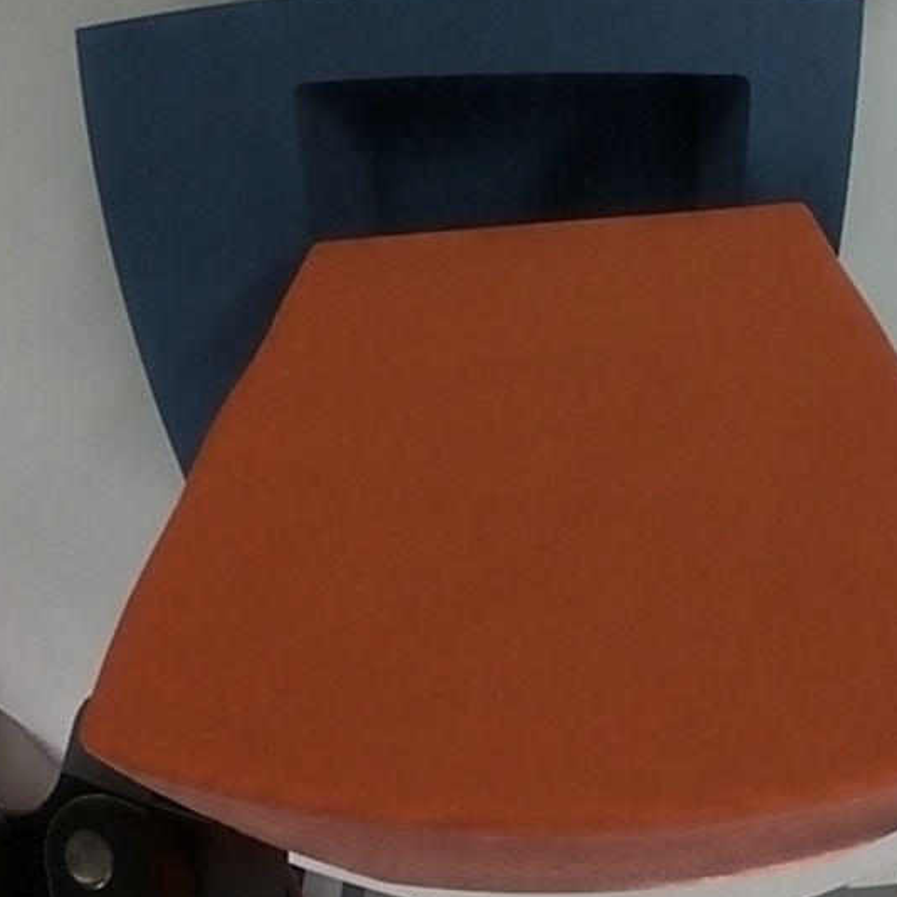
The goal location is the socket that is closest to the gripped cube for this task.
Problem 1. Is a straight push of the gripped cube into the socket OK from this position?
No. Tilt the gripped cube's back end 9.5 deg toward the viewer, pivoting on its leading end. Roll it 4.7 deg clockwise, as seen from its back end. Move the gripped cube 0.0083 m to the left and 0.0135 m toward the viewer. Then push it straight in.
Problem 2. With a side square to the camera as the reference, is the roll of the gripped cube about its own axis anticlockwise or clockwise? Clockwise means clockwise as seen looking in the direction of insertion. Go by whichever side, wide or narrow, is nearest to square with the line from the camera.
Anticlockwise
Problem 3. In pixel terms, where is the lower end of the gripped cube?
[577, 410]
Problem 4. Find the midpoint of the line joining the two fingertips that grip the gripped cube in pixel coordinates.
[571, 471]
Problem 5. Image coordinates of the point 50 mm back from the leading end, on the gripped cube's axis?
[590, 766]
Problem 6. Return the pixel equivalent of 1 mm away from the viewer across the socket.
6.3
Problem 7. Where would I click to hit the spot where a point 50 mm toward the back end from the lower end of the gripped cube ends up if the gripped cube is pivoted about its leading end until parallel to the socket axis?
[585, 737]
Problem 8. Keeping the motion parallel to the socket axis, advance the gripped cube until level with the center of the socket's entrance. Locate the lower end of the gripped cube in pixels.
[576, 384]
